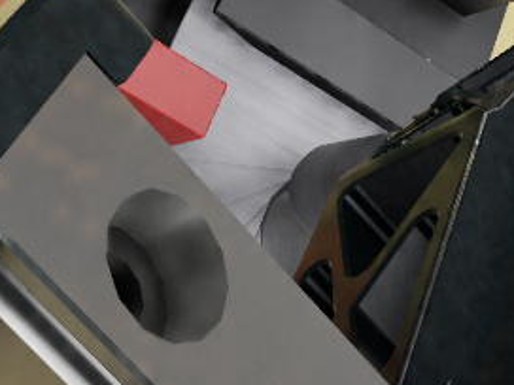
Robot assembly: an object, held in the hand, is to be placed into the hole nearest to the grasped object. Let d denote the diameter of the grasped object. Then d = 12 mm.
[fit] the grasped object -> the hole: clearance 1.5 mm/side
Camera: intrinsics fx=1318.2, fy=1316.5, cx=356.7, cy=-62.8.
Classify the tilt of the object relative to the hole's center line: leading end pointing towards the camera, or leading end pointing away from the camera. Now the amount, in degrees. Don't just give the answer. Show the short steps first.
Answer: Leading end at [321, 192]
10 mm back along its center line: [365, 186]
If it were straight, that would be at [364, 186]
The difference has a component of 0.5 px away from the camera
At about 6.72 px/mm, that's 0.5 / 6.72 = 0.1 mm
Its back end leans asin(0.1 / 10) = 1° that way, so its leading end points towards the camera
So: Towards, 1°
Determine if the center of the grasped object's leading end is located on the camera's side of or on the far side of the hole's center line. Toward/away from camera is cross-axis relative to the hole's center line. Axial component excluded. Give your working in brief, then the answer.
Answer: Leading end at [321, 192], hole at [318, 239]
Gap along the axis ≈ 4.0 mm
Pushed straight in, it lands at [304, 195]
Its miss has a component of 8.6 px towards the camera
Scale that way ≈ 6.48 px/mm
Offset = 8.6 / 6.48 = 1.3 mm
So: Camera's side
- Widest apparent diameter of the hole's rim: 127 px
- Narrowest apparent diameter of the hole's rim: 105 px
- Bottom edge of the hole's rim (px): [325, 304]
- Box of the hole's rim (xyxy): [264, 177, 369, 303]
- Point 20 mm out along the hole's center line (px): [408, 231]
